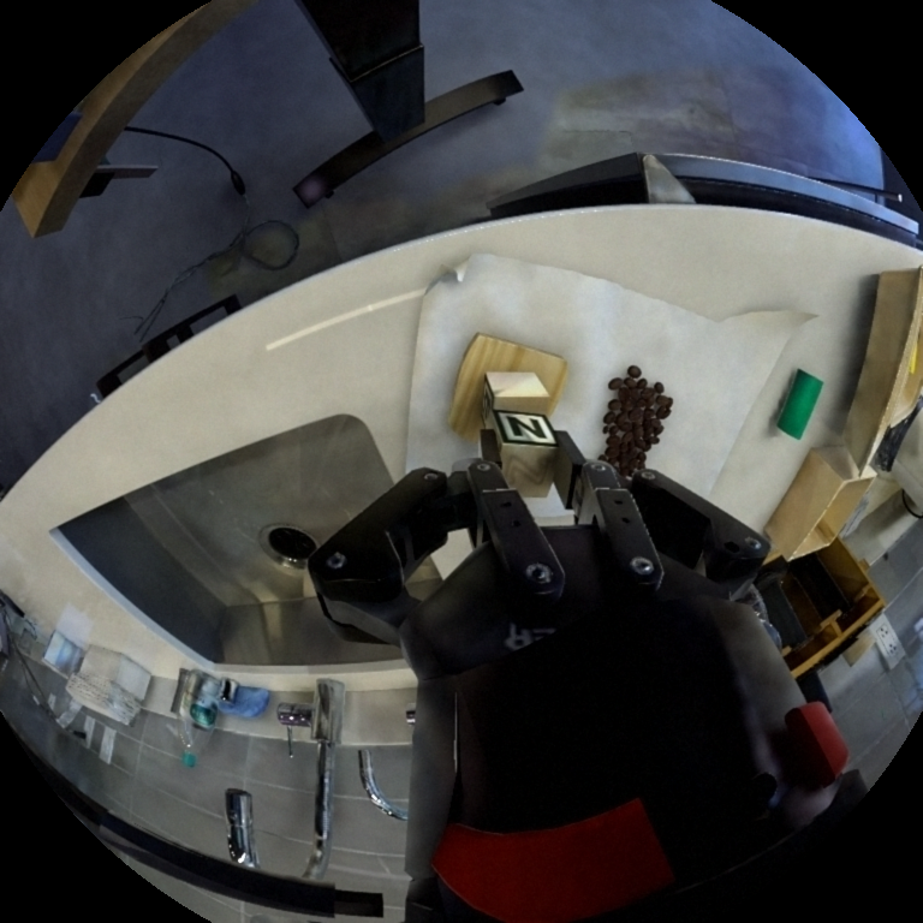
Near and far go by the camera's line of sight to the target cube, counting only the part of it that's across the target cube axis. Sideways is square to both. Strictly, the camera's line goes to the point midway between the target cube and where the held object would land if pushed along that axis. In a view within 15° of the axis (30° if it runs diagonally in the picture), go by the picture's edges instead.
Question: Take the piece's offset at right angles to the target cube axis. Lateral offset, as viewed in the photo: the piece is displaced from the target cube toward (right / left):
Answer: Left
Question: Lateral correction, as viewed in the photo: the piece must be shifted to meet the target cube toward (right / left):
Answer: Right
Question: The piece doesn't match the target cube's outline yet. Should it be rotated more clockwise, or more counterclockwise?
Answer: It should be rotated more counterclockwise.
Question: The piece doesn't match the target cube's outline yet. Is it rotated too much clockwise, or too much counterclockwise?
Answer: It's rotated too much clockwise.
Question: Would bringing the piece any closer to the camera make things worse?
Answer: No
